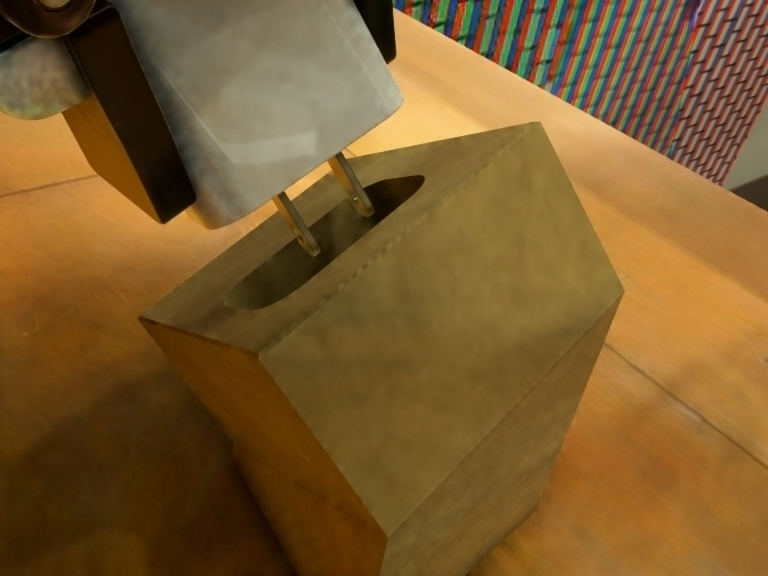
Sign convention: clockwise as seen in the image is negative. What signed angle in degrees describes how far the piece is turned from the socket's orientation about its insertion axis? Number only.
-9

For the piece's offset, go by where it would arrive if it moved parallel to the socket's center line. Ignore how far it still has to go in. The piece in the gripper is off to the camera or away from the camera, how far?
To the camera, 5.3 mm.

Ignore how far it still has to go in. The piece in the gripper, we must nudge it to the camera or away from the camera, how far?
Away from the camera, 5.3 mm.

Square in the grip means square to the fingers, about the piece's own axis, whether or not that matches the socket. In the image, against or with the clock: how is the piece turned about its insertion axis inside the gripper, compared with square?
with the clock

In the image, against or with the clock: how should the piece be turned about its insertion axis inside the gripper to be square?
against the clock

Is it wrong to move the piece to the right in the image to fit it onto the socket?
Yes

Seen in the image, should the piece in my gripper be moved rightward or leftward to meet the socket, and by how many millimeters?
Leftward, 3.4 mm

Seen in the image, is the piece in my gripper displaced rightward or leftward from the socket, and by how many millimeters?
Rightward, 3.4 mm

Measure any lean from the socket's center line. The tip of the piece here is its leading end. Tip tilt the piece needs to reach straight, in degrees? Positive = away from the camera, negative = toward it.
-3°

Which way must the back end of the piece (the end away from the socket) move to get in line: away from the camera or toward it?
Away from the camera

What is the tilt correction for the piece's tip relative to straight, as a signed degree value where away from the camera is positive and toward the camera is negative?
-3°
